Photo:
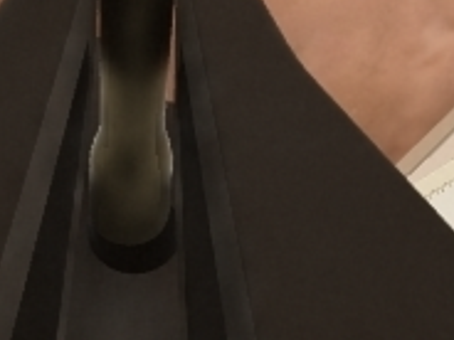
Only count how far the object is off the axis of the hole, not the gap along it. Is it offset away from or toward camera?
Toward

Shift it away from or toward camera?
Away

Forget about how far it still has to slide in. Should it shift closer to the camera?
No

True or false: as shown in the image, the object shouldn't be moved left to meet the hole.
True

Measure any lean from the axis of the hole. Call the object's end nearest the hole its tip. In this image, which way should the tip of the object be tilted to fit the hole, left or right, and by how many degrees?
Left, 2 degrees

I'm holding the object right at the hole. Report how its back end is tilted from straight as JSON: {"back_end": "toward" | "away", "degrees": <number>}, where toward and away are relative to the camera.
{"back_end": "away", "degrees": 7}

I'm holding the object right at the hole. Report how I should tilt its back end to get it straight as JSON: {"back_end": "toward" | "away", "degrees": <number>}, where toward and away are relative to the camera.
{"back_end": "toward", "degrees": 7}

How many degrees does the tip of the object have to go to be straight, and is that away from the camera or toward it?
7°, away from the camera
